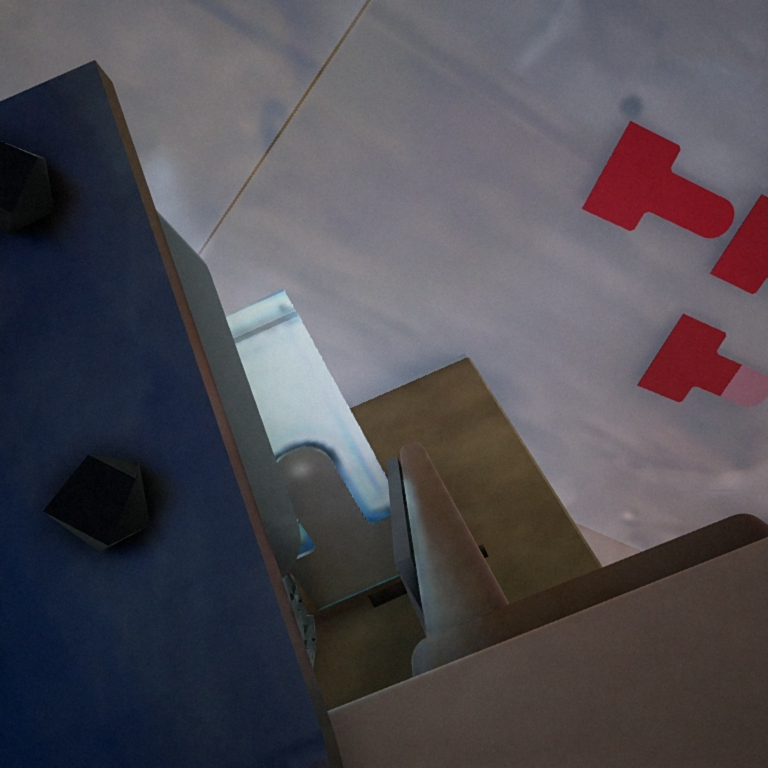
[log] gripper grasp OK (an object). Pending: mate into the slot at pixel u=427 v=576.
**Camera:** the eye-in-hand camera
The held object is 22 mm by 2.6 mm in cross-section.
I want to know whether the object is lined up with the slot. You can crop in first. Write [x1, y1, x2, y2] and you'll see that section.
[130, 260, 570, 700]
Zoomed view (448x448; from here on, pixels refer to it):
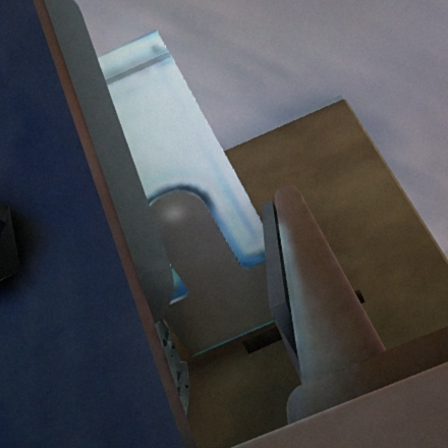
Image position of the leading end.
(248, 329)
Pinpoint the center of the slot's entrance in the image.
(302, 322)
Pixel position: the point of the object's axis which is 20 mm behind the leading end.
(207, 263)
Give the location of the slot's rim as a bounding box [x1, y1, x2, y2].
[241, 289, 365, 355]
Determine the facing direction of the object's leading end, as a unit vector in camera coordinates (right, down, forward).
[0.33, 0.68, 0.65]
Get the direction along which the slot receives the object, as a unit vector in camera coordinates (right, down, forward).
[0.38, 0.80, 0.47]
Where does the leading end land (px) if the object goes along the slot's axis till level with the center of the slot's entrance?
(255, 341)
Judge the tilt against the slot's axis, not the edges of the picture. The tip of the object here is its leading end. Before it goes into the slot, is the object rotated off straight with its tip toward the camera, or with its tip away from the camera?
It's rotated with its tip away from the camera.
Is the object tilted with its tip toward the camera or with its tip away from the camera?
It's tilted 13° with its tip away from the camera.
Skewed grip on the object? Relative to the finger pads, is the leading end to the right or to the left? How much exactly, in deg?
1° right
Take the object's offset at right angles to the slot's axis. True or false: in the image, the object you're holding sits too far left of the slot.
True
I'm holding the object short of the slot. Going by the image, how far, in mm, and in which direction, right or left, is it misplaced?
9 mm, left
